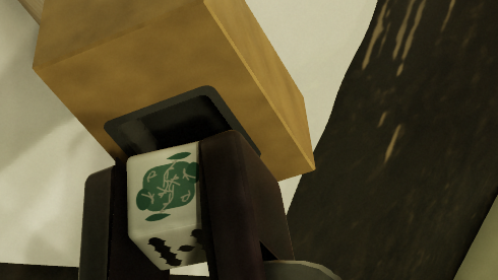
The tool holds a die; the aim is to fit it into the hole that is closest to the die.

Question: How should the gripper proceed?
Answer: Swing the die's tail end 3° left and 9° closer to the camera, pivoting on its leading end. Roll it 9° counterclockwise, as seen from its tail end. Move the die 2.1 mm farther from the camera. Then push it straight in.

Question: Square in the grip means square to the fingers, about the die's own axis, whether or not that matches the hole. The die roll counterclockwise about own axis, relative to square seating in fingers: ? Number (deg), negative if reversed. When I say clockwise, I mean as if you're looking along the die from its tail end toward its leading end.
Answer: -9

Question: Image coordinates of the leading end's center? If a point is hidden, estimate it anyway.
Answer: (181, 166)

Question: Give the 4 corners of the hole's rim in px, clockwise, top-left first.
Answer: (113, 126), (206, 92), (251, 154), (162, 183)

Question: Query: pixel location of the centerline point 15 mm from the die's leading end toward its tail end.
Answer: (186, 242)

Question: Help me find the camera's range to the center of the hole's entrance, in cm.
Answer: 15.6 cm

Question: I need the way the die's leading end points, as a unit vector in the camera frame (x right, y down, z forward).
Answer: [-0.04, -0.79, 0.61]

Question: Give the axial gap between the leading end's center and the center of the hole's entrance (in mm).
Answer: 8.0 mm

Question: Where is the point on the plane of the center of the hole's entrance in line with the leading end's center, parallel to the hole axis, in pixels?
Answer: (180, 133)

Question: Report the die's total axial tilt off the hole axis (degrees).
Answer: 10°
